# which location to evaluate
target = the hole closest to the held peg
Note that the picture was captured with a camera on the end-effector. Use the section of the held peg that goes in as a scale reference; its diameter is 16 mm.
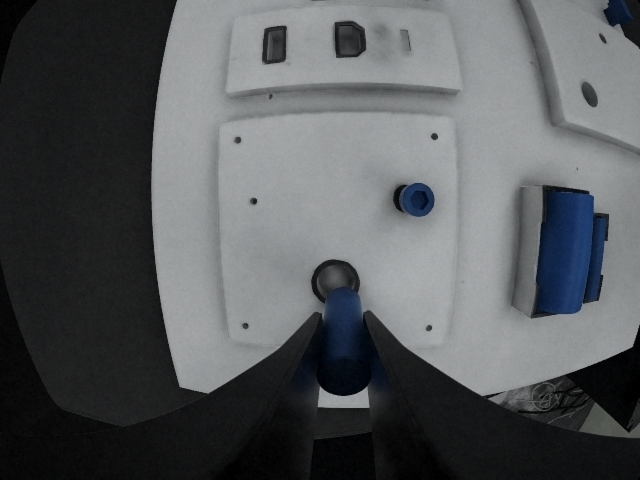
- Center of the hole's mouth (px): [335, 283]
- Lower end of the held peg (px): [343, 302]
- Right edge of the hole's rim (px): [354, 284]
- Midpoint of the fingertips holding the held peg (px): [340, 318]
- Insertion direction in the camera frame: [0.09, -0.12, 0.99]
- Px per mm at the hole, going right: 2.2
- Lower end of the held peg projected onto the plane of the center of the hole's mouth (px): [343, 300]
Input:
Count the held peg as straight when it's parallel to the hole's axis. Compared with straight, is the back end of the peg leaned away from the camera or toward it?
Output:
Away from the camera
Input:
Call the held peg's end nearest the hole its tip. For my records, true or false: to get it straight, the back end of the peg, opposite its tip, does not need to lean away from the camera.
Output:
True
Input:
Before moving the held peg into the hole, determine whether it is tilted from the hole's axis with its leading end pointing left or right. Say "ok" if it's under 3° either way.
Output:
ok
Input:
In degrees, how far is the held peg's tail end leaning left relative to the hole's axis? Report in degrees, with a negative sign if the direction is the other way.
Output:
0
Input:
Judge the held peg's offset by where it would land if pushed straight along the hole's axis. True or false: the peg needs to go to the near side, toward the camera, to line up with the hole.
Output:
True
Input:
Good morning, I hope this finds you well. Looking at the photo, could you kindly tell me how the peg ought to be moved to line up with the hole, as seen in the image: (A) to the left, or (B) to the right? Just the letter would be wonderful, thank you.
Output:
A
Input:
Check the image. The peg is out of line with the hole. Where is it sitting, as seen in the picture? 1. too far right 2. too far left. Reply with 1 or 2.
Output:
1
